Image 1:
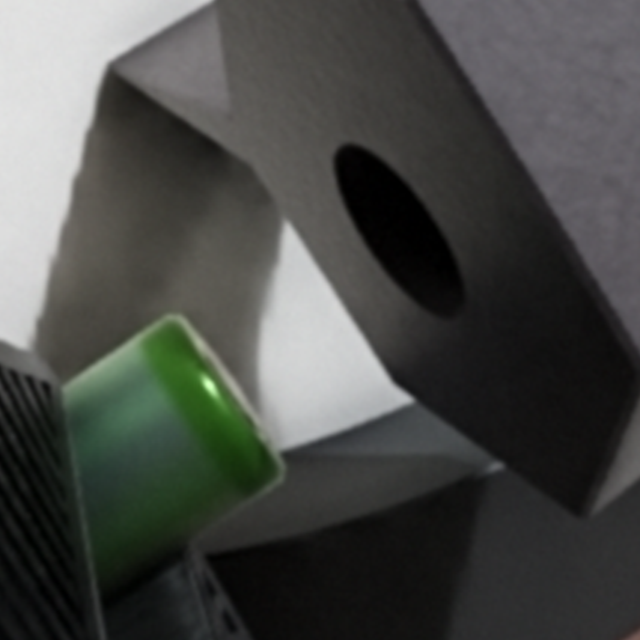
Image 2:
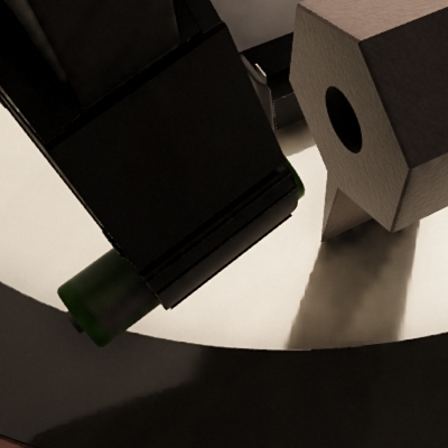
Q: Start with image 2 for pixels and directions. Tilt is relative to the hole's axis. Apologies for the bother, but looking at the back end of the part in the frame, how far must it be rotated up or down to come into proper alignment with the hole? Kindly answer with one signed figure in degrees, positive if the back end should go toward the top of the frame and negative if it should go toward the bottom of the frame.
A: +13°

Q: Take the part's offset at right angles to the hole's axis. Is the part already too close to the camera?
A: Yes

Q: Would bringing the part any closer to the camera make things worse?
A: Yes

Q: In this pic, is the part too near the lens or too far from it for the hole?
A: Too near

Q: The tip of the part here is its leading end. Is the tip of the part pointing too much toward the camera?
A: Yes

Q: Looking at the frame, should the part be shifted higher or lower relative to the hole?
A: Higher

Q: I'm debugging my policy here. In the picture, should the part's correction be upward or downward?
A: Upward

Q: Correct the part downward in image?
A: No
